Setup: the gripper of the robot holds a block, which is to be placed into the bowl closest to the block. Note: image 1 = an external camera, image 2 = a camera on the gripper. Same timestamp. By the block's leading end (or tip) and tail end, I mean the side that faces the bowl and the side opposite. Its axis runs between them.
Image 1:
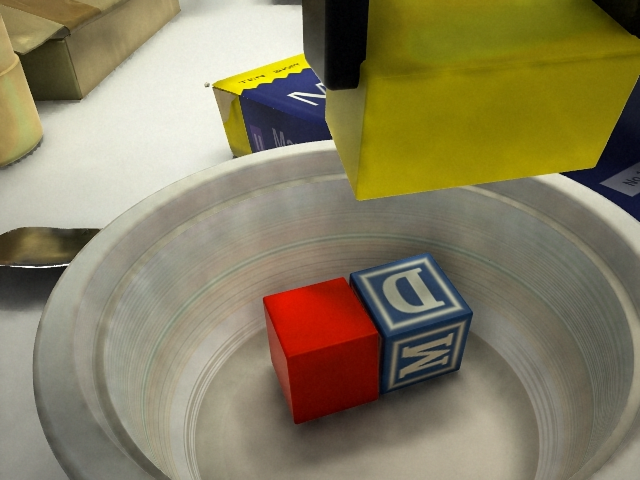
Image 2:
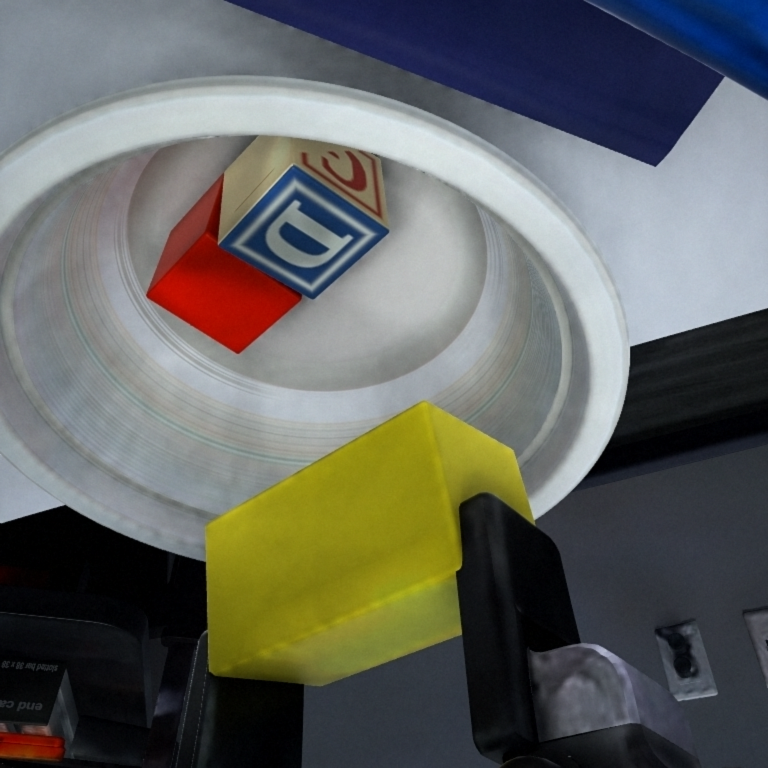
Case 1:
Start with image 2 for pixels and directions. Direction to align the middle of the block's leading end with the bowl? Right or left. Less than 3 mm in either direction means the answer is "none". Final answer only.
Left
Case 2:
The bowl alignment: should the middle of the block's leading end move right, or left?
Left
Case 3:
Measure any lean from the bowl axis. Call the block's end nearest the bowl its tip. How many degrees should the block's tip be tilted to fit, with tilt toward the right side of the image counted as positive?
11°
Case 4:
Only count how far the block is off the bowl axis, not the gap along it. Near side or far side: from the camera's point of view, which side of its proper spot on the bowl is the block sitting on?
Near side
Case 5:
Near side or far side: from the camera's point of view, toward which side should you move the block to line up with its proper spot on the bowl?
Far side
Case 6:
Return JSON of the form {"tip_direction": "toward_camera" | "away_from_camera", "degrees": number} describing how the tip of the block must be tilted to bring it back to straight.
{"tip_direction": "away_from_camera", "degrees": 8}
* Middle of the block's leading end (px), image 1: [455, 143]
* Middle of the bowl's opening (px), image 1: [358, 270]
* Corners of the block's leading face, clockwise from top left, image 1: [324, 119], [536, 95], [596, 169], [356, 202]
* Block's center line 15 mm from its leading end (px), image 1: [469, 86]
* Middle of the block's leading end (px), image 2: [356, 486]
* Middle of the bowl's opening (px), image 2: [286, 410]
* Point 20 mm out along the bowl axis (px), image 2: [276, 479]
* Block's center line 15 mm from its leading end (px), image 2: [367, 561]
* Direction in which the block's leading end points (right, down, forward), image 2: [-0.16, -0.82, 0.55]
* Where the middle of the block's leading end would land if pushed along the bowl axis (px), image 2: [362, 368]
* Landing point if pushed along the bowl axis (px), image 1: [446, 256]
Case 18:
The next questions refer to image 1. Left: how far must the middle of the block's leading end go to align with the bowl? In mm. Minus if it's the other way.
22
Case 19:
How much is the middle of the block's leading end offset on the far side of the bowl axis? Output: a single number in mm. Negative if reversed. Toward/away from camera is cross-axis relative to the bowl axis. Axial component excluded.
7
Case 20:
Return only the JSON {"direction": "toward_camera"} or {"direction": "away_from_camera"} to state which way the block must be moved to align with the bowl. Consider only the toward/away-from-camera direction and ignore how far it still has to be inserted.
{"direction": "toward_camera"}
